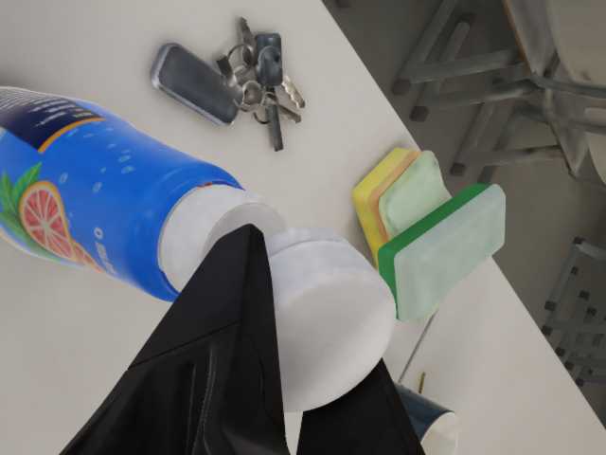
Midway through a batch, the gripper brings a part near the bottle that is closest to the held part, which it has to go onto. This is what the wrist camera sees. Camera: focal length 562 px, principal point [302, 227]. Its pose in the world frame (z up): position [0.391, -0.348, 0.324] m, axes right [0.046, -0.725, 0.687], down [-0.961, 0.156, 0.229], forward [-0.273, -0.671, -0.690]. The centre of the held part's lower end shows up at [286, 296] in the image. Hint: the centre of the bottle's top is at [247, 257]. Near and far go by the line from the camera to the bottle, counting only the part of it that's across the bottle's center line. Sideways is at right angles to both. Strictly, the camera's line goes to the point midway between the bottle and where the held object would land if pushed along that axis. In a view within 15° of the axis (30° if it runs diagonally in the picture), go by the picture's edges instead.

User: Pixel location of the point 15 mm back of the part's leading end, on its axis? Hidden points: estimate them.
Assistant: [314, 333]

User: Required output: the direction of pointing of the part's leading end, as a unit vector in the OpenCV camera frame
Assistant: [-0.44, -0.47, 0.76]

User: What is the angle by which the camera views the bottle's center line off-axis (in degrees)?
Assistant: 42°

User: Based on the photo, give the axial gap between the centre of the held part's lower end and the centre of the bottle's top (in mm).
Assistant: 19.9 mm

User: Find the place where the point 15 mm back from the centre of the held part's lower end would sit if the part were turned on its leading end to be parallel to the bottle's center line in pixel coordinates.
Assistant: [329, 317]

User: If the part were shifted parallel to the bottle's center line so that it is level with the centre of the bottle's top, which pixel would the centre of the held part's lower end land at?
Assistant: [237, 273]

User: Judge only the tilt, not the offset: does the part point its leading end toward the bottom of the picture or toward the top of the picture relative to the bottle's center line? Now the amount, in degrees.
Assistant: up, 19°

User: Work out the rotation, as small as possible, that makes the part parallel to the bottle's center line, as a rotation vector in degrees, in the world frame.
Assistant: [15, 13, 0]

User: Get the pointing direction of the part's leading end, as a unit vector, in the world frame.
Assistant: [0.22, -0.26, -0.94]

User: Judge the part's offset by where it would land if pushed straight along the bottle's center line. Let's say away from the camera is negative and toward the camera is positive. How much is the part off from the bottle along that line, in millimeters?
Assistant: +0.7 mm

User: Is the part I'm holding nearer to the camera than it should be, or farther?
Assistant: It's nearer than it should be.

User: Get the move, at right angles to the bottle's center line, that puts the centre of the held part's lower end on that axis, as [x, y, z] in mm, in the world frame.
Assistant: [4.2, -3.2, 0.0]

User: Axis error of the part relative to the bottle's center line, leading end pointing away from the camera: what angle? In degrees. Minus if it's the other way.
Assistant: 7

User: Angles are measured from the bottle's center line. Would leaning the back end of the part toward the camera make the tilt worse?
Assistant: Yes

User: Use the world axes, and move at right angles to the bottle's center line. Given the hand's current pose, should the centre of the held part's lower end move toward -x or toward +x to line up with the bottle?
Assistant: +x

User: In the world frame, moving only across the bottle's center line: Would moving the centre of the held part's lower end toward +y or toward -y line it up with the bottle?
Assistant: -y
